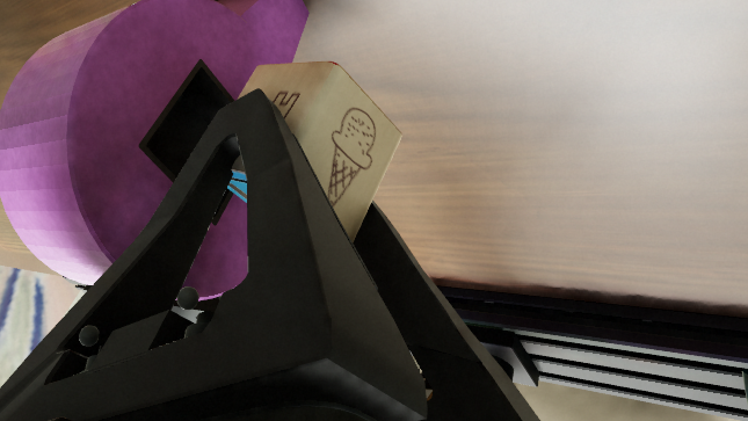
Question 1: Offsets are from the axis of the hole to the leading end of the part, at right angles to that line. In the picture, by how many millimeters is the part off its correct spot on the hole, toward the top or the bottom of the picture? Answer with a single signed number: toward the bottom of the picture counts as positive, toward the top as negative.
+2.7 mm

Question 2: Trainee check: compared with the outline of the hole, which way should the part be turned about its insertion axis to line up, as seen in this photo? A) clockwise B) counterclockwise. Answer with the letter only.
A

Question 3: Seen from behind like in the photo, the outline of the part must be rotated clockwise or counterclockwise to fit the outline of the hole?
clockwise

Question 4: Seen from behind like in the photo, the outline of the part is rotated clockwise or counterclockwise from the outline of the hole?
counterclockwise

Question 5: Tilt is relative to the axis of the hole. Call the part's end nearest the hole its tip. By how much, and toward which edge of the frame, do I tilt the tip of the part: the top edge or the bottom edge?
8.1° toward the bottom edge

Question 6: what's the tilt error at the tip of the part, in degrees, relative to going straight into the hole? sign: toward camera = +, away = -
-10.4°

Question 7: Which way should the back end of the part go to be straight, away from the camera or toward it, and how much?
Away from the camera, 10.4 degrees.
